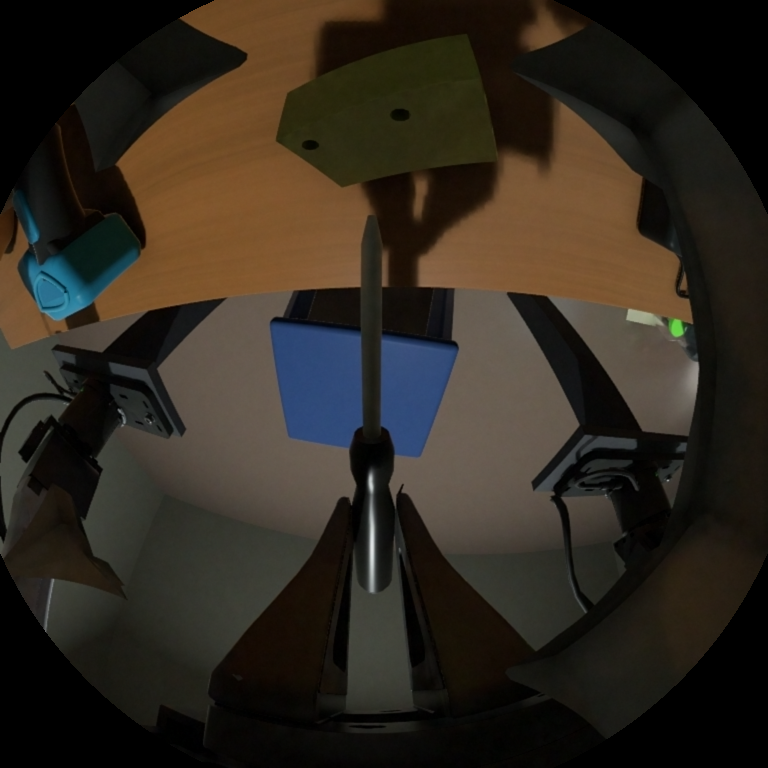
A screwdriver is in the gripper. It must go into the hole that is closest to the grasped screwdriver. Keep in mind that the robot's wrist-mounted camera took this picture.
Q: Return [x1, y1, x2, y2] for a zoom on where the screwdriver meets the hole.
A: [190, 20, 530, 360]
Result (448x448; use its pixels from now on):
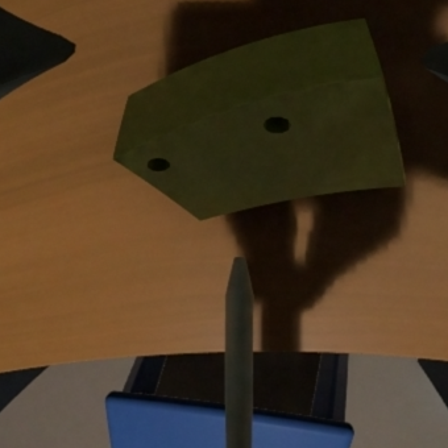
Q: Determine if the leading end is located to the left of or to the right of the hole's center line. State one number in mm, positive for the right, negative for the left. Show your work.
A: Leading end at (239, 257), hole at (277, 125)
Gap along the axis ≈ 33.5 mm
Pushed straight in, it lands at (243, 125)
Its miss has a component of 33.4 px to the left
Scale that way ≈ 5.0 px/mm
Offset = 33.4 / 5.0 = 6.7 mm
Answer: -6.7
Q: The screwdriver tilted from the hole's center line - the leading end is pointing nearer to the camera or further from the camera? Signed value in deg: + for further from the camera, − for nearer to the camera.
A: -15
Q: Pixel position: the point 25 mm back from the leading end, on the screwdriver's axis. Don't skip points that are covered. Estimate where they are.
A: (238, 397)
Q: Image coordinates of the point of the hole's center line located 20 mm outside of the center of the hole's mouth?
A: (278, 196)
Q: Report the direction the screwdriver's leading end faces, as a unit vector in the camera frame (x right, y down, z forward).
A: [0.01, -0.92, -0.39]
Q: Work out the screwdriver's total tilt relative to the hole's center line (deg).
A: 15°
